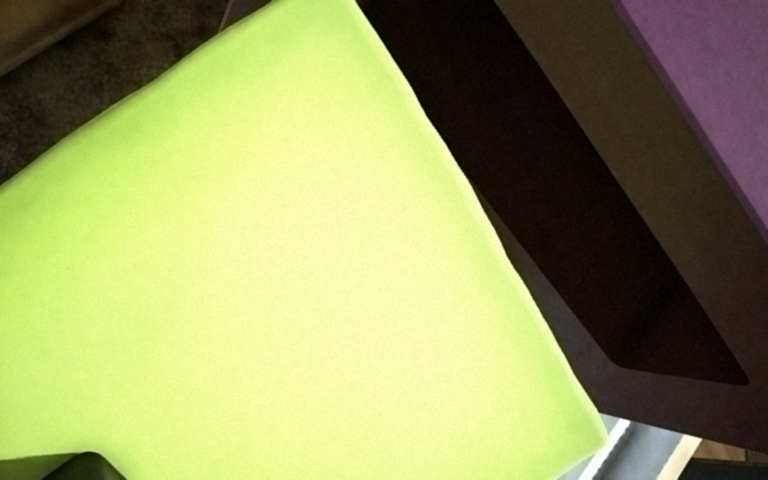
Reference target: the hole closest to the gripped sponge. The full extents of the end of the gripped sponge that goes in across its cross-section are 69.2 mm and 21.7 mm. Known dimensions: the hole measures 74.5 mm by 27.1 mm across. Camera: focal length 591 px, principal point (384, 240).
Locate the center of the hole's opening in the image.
(542, 191)

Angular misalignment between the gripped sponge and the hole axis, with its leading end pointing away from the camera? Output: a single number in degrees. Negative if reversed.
-16

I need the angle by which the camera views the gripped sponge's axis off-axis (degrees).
79

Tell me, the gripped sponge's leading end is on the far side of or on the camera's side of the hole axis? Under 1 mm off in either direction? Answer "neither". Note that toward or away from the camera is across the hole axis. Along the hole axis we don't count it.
camera's side

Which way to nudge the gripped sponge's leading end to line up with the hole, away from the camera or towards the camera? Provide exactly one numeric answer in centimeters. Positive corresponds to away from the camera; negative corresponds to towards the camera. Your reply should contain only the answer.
0.14

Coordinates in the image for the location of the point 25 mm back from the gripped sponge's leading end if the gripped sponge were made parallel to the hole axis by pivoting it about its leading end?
(339, 348)

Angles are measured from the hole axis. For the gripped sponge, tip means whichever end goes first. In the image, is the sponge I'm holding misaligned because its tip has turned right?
Yes

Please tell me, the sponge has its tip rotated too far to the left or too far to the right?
Too far to the right.

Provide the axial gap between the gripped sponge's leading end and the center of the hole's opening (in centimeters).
1.13

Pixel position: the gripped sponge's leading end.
(470, 214)

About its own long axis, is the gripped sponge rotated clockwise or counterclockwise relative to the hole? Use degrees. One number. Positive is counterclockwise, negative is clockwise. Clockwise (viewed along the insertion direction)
-4

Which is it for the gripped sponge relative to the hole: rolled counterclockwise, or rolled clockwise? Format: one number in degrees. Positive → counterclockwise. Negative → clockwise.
-4

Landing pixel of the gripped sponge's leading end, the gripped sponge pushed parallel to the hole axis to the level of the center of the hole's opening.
(519, 163)
